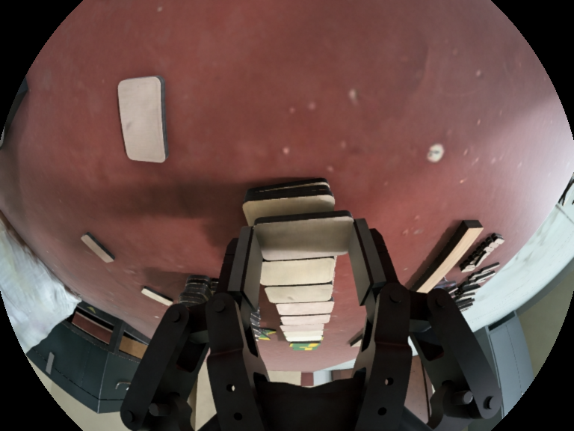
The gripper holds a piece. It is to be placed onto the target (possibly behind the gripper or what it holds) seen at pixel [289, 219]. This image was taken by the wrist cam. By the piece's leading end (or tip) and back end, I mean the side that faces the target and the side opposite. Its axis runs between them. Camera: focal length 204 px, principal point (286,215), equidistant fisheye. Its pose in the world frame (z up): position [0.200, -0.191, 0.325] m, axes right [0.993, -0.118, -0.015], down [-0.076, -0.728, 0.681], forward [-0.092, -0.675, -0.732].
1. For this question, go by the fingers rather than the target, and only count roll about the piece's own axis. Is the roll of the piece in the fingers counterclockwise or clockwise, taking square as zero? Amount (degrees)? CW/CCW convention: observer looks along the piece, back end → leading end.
1° counterclockwise
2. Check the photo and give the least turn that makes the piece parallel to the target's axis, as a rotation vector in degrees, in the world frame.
[1, 0, 0]
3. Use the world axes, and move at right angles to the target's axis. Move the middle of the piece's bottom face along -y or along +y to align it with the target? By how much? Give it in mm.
2.5 mm +y
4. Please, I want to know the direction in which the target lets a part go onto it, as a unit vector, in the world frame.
[0.00, 0.00, -1.00]
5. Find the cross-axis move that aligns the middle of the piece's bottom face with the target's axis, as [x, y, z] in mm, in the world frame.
[-7.1, 2.5, 0.0]
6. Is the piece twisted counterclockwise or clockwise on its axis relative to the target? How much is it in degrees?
0°
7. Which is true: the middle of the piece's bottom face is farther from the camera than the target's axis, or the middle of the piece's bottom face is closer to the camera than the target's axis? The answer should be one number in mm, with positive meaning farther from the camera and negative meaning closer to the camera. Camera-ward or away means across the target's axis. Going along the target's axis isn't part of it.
2.0
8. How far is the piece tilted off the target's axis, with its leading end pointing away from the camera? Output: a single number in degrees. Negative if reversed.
1
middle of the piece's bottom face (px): (304,234)
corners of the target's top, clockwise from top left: (239,202), (335,194), (333,233), (252,239)
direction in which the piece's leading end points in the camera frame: [0.02, -0.66, 0.75]
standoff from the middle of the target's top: 9.3 mm
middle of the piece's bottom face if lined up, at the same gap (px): (289,232)
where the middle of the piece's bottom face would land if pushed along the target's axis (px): (303,221)
